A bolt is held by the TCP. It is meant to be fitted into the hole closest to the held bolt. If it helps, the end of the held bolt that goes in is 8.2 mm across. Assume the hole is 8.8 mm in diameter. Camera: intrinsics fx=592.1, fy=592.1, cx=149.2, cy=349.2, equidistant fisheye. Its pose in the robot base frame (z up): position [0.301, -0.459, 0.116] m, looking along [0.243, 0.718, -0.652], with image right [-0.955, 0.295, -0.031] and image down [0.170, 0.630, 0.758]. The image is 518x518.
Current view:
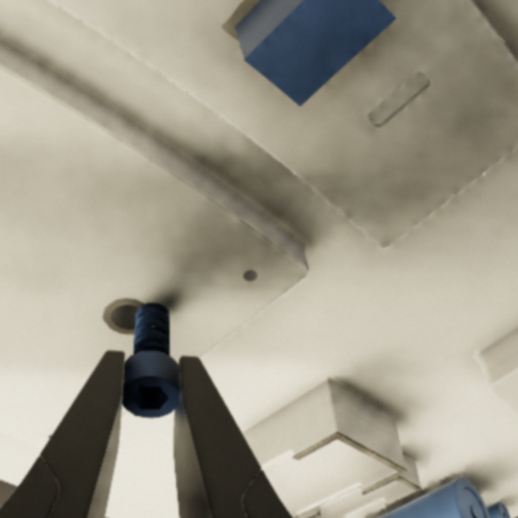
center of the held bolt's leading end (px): [152, 314]
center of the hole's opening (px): [128, 317]
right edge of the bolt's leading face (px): [169, 315]

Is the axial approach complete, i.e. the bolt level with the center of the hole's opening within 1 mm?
yes
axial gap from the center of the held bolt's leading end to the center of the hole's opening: 1.0 mm
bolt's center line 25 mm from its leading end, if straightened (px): [149, 398]
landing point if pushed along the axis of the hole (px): [152, 311]

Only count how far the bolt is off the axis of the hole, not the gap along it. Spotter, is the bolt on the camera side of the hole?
Yes

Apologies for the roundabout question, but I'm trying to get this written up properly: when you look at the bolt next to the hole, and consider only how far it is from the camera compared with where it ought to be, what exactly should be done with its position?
Move it farther from the camera

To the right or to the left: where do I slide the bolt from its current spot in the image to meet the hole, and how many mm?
To the left, 5.8 mm

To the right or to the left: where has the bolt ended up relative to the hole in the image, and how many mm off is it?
To the right, 5.8 mm

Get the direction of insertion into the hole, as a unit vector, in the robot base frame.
[0.00, 0.00, -1.00]

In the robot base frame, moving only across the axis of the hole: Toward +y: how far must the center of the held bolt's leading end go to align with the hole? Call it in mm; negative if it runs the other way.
0.4

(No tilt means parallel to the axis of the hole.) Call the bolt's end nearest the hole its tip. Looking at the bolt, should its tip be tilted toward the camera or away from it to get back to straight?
toward

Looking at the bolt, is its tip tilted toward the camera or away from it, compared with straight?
away

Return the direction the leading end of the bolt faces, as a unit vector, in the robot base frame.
[0.05, 0.13, -0.99]
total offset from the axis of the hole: 6.3 mm
